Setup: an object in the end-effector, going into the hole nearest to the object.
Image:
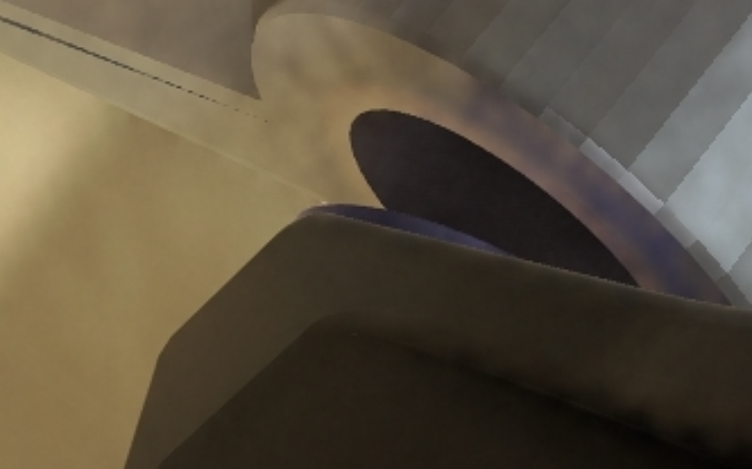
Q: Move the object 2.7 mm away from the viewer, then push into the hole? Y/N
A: No. Tilt the object's tail end 15° to the left, pivoting on its leading end. Then make that move, and slide it straight in.
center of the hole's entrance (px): (505, 248)
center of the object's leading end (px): (457, 294)
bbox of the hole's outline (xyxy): [350, 109, 669, 377]
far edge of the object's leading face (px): (426, 336)
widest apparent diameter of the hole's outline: 396 px
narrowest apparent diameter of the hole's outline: 127 px
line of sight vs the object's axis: 72°
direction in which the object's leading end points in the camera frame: [0.37, -0.86, 0.35]
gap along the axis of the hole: 4.4 mm
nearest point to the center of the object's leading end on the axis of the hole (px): (454, 311)
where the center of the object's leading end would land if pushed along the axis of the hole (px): (509, 229)
